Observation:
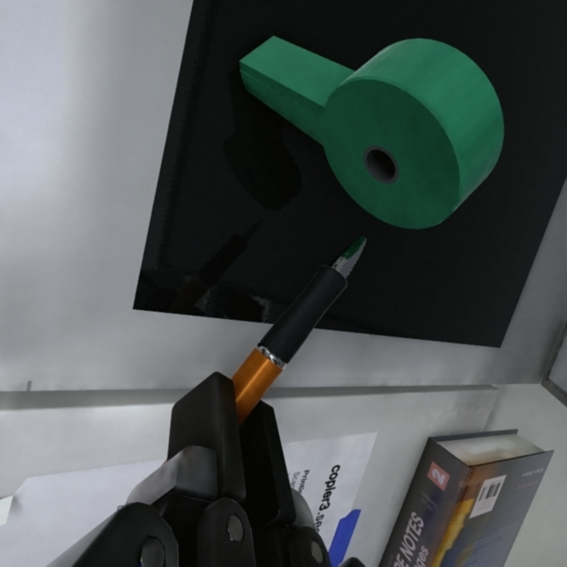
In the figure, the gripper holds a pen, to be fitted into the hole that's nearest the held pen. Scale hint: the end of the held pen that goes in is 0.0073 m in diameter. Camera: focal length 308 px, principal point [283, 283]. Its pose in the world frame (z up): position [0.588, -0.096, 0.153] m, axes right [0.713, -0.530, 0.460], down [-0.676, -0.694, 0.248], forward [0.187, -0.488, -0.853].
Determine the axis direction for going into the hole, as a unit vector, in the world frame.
[1.00, 0.00, 0.00]

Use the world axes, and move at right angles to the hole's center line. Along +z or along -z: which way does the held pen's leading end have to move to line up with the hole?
+z

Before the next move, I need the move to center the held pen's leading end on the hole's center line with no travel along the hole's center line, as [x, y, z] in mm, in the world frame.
[0.0, 21.4, 8.5]

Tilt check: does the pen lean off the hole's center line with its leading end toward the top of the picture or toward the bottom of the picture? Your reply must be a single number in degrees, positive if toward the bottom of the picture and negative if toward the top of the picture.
-7

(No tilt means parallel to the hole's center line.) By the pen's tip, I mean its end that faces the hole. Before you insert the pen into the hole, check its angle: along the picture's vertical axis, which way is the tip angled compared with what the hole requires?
Up

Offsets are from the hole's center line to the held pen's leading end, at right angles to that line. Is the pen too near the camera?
No

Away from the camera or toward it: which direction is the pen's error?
Away from the camera.

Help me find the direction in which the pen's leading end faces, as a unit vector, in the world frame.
[0.99, 0.12, -0.05]

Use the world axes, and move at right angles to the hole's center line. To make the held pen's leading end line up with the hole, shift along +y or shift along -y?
+y
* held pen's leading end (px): [363, 238]
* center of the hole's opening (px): [380, 165]
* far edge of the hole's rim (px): [373, 173]
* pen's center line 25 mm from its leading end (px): [323, 289]
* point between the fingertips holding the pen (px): [224, 407]
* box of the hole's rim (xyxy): [366, 149, 395, 180]
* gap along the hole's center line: 12.3 mm
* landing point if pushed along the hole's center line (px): [385, 216]
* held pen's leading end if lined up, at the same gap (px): [354, 189]
